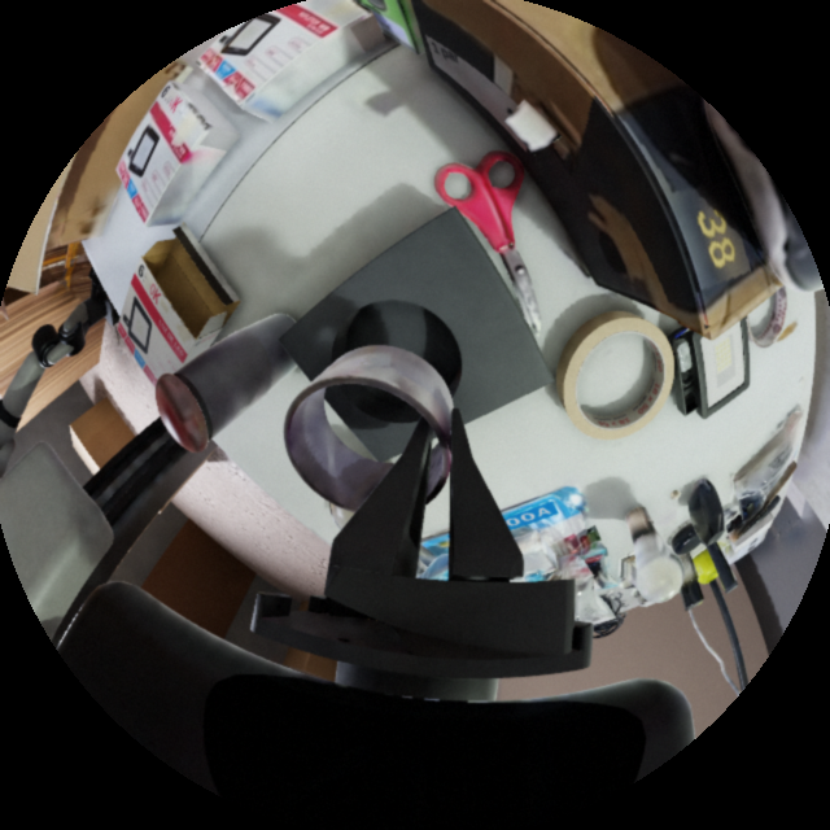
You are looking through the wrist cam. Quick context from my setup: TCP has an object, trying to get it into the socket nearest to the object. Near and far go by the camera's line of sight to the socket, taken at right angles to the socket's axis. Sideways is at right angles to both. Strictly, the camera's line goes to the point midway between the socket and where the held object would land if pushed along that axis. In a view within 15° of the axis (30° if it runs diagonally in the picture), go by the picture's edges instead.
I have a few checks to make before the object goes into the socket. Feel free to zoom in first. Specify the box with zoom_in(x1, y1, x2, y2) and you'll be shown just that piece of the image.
zoom_in(280, 260, 540, 520)
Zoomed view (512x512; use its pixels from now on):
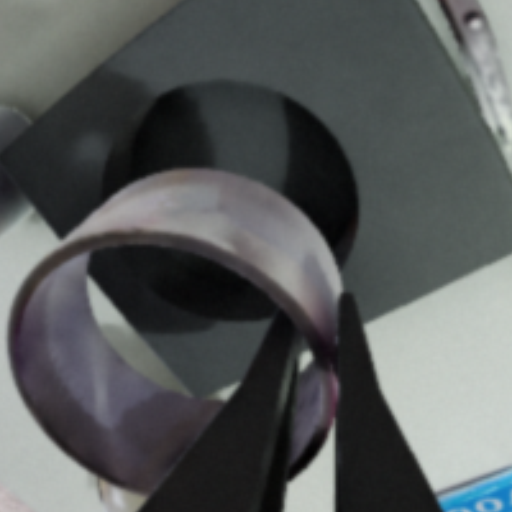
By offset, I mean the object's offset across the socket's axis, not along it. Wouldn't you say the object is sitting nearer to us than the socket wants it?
No
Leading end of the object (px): (204, 300)
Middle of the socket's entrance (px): (225, 210)
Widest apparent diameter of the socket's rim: 261 px
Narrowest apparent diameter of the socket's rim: 236 px
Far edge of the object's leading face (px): (158, 392)
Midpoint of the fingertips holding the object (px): (320, 304)
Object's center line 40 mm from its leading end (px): (165, 383)
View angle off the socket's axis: 25°
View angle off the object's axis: 32°
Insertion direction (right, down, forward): [0.14, -0.51, 0.85]
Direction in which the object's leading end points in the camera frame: [0.13, -0.49, 0.86]
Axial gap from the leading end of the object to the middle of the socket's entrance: 22.3 mm
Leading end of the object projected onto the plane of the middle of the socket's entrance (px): (220, 265)
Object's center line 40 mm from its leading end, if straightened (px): (164, 387)
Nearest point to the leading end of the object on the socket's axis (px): (208, 240)
